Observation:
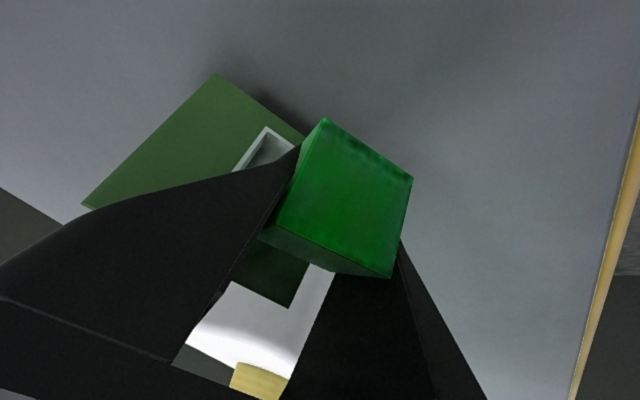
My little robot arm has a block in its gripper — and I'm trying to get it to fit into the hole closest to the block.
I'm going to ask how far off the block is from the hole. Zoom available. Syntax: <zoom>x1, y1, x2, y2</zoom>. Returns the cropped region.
<zoom>150, 50, 500, 400</zoom>
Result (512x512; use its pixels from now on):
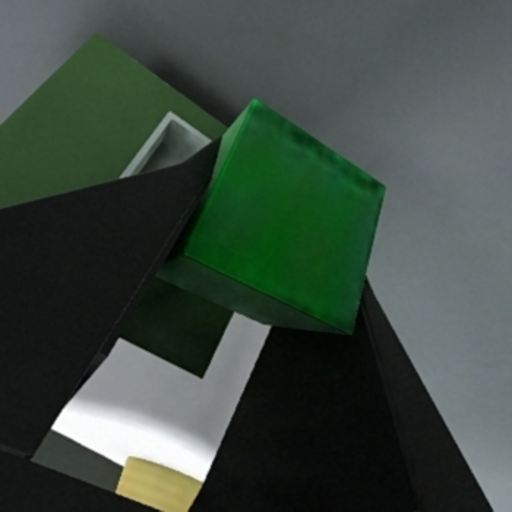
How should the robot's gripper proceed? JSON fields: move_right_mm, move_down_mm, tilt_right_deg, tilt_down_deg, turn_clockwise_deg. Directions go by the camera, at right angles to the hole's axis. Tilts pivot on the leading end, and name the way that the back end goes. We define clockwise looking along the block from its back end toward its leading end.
{"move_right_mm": -10.9, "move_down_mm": -14.6, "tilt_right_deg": -1, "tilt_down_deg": -1, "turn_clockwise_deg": 6}
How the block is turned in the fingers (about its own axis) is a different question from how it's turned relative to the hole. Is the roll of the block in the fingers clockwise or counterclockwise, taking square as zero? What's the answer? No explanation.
counterclockwise
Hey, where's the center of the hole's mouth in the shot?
(195, 197)
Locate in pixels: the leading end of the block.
(231, 243)
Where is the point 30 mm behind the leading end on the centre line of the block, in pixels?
(280, 223)
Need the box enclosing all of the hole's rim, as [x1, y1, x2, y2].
[103, 118, 268, 281]
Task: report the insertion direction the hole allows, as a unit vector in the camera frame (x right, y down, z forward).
[-0.42, 0.24, 0.88]
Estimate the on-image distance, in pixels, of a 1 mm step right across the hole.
3.1
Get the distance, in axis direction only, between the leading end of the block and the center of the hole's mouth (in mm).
4.2 mm
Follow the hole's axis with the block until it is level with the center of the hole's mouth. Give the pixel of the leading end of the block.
(226, 245)
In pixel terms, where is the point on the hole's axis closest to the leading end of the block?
(199, 193)
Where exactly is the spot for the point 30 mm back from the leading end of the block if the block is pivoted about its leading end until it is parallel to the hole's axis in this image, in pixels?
(279, 220)
